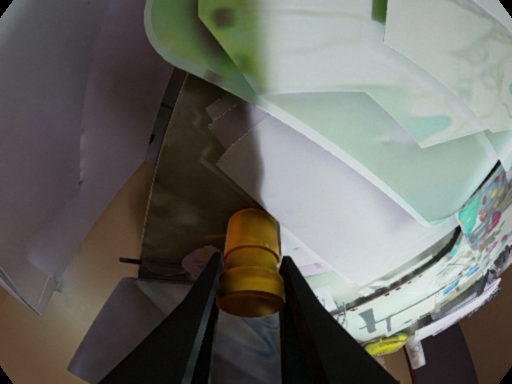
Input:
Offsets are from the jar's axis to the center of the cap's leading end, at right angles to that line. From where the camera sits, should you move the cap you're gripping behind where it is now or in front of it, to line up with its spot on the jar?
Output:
Behind

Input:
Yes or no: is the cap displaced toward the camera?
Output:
Yes
